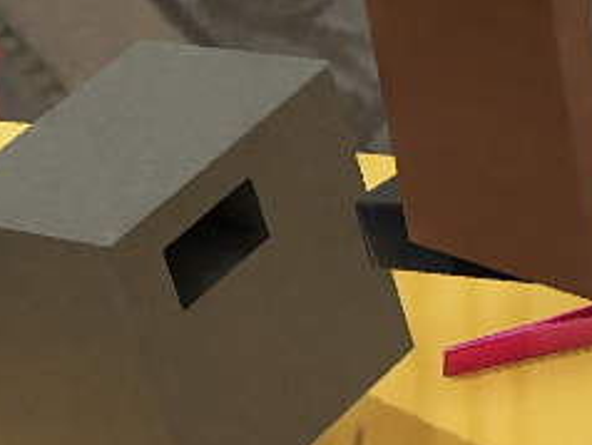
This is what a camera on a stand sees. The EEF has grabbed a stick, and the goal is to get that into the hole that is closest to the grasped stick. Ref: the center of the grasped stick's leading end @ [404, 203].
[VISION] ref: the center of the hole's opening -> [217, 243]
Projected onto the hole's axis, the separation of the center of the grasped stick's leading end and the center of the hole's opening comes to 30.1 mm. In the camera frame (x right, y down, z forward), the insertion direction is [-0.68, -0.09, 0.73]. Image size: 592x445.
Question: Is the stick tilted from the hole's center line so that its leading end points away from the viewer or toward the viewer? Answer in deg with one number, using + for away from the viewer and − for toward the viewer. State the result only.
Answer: 4

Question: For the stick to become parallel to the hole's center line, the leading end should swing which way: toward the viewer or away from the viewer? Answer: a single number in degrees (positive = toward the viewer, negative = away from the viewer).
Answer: 4

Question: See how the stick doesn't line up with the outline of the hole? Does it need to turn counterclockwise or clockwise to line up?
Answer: counterclockwise

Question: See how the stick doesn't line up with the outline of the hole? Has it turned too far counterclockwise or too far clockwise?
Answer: clockwise

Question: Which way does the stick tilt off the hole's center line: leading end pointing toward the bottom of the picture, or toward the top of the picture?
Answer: down
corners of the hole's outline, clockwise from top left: [162, 250], [250, 175], [270, 236], [183, 312]
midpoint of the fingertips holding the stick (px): [581, 197]
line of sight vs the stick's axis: 48°
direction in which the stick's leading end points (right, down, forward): [-0.64, -0.03, 0.76]
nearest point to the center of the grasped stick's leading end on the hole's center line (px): [394, 274]
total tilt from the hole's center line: 5°
